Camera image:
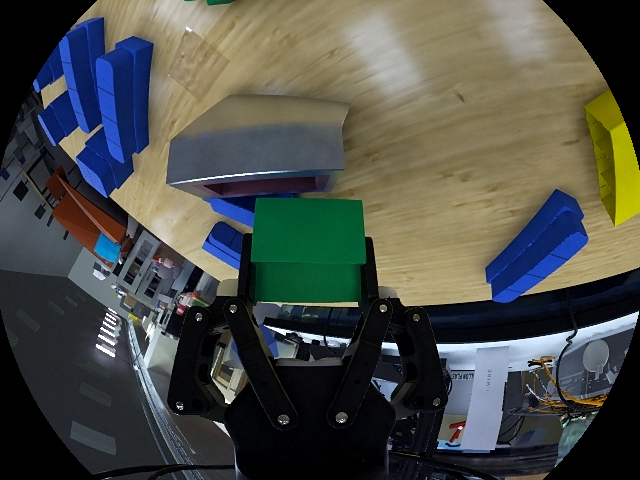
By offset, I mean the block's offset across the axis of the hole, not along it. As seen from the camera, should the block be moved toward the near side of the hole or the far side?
near
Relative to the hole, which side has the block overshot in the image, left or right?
Right
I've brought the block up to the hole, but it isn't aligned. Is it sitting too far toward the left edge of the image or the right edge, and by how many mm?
The right edge, 27.6 mm
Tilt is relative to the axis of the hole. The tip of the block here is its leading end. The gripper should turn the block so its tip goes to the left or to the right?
So the tip goes to the left.
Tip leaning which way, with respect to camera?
Away from the camera.
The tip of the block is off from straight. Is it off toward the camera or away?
away
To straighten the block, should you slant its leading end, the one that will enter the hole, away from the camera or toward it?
toward
